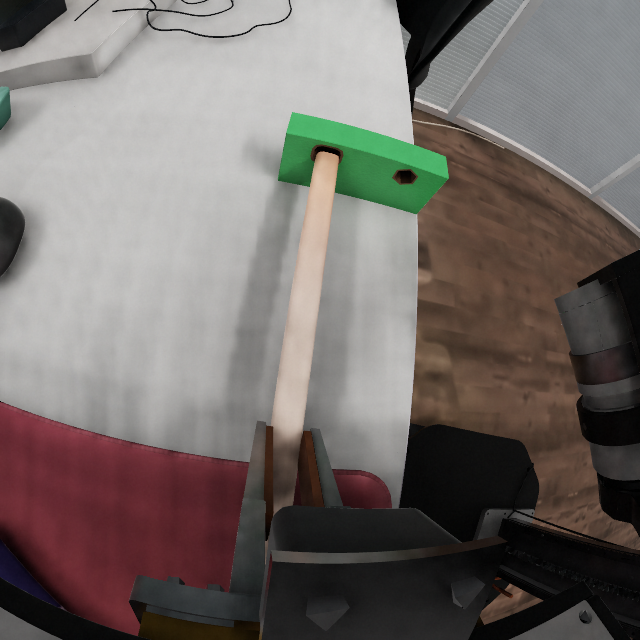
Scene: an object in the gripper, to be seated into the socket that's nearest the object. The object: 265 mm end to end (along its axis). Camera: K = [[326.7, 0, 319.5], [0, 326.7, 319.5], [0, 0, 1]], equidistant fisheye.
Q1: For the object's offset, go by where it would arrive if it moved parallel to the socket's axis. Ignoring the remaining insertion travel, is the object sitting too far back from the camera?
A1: Yes.
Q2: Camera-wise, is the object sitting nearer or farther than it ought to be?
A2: farther
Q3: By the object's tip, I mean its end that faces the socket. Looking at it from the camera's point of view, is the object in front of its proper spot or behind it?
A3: behind
